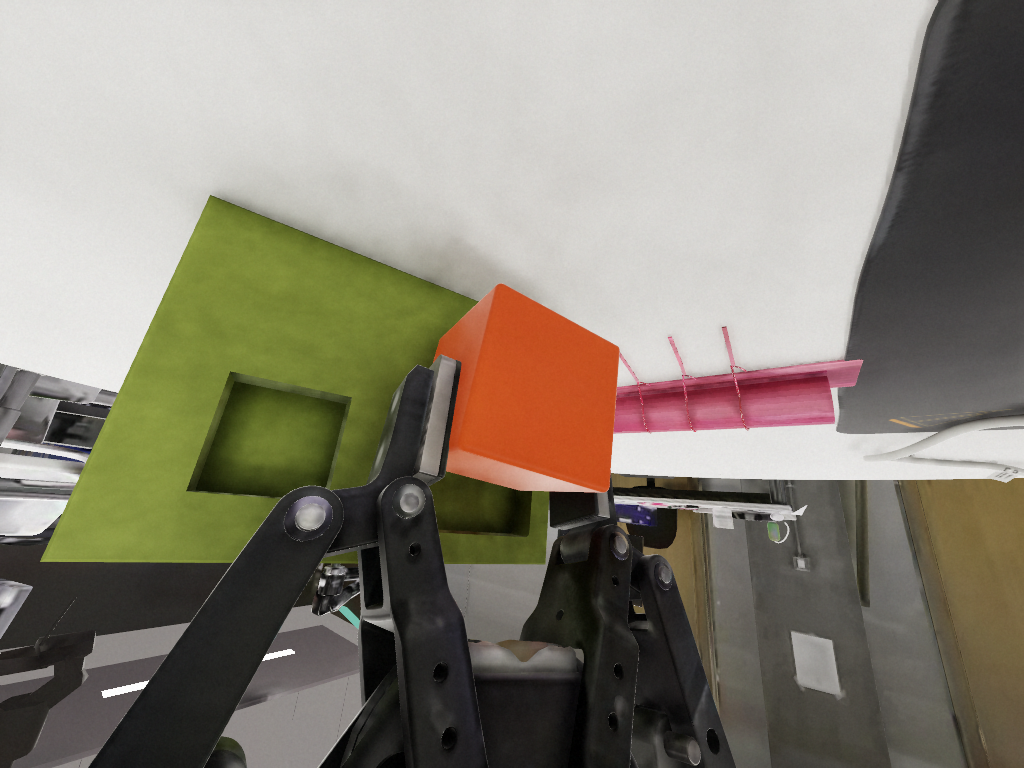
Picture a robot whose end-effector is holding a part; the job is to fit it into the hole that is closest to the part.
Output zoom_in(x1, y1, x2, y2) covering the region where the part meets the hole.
zoom_in(260, 210, 640, 590)
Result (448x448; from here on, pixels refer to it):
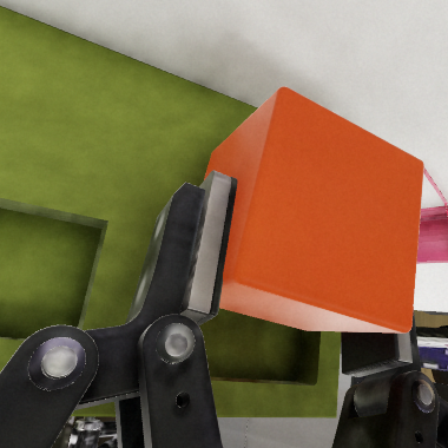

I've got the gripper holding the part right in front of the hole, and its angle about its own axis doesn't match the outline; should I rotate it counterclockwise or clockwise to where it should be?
Rotate it 6.2° counterclockwise.

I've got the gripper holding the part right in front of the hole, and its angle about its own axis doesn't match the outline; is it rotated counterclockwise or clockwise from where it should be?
It's rotated 6.2° clockwise from where it should be.

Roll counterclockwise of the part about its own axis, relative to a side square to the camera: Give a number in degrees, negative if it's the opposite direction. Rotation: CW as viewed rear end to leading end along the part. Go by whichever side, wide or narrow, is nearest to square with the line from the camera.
-36.0

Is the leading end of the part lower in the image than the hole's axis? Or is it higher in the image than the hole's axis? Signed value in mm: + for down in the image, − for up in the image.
-21.6

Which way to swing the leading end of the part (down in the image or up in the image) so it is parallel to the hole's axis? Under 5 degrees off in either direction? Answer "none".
none

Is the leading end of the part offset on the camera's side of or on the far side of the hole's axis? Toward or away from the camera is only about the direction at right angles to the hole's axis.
Camera's side

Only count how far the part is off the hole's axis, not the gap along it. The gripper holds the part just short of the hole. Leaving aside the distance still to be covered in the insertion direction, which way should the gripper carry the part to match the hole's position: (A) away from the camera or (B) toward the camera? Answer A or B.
A
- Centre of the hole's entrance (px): (263, 305)
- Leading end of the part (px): (259, 241)
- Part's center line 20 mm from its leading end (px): (289, 230)
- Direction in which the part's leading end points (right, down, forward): [-0.52, 0.24, 0.82]
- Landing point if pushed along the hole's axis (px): (248, 245)
